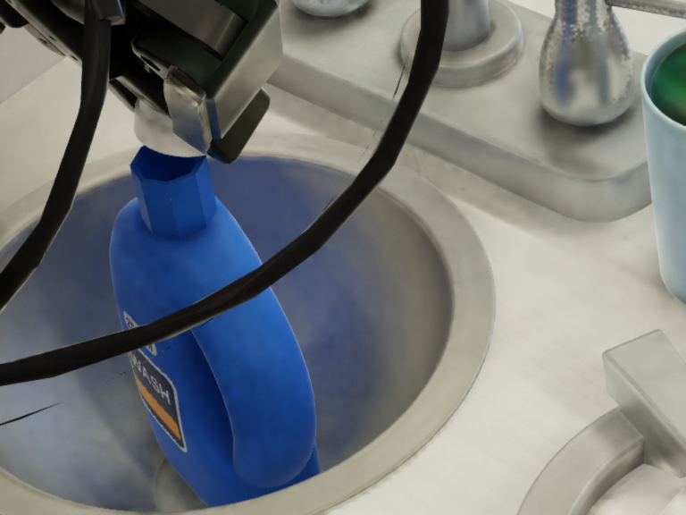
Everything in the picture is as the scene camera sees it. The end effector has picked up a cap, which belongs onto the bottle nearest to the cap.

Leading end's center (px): (181, 131)
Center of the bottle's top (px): (168, 160)
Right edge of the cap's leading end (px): (229, 131)
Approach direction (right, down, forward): [0.13, 0.73, 0.67]
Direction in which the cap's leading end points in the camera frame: [-0.11, 0.82, 0.56]
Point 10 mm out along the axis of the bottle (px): (161, 130)
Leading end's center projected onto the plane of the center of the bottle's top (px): (184, 143)

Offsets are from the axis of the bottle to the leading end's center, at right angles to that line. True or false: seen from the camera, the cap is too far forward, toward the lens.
False

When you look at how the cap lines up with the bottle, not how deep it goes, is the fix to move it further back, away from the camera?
No

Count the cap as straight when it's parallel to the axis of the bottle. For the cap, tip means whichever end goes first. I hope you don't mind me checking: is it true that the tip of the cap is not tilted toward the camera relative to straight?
No

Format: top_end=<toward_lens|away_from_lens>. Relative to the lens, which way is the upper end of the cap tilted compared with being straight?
top_end=away_from_lens
